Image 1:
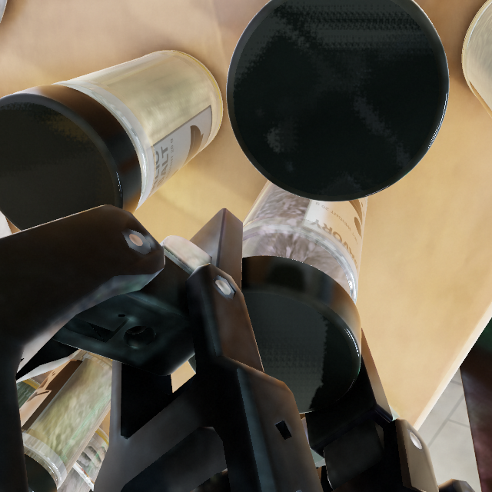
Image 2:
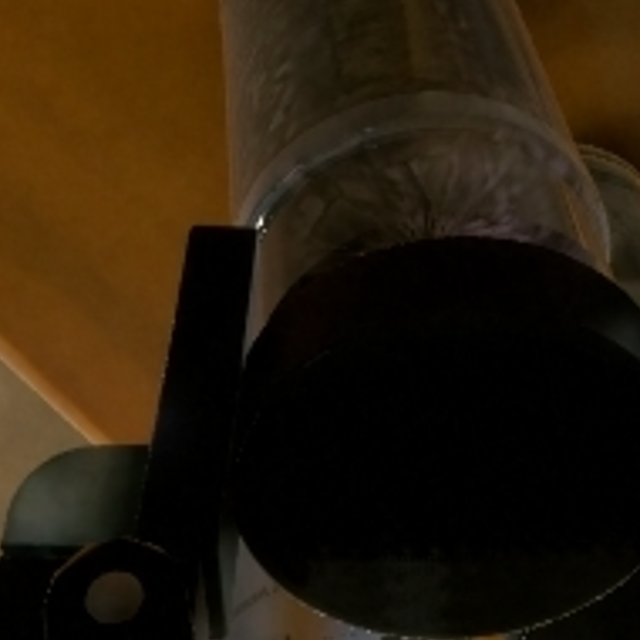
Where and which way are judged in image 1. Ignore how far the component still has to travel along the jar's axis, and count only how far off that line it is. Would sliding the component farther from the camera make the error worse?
No

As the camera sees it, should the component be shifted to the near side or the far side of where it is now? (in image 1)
the far side

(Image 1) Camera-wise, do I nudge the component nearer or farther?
farther

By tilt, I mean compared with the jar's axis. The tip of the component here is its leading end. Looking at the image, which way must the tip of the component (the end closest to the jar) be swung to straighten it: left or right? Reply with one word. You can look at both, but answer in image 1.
right

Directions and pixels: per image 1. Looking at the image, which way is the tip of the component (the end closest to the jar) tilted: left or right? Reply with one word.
left

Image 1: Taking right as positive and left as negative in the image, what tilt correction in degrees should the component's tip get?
4°

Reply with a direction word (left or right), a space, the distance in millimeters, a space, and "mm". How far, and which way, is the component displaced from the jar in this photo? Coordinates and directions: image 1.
right 0.8 mm

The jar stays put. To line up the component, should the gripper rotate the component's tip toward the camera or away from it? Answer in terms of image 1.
Rotate the tip 3° away from the camera.
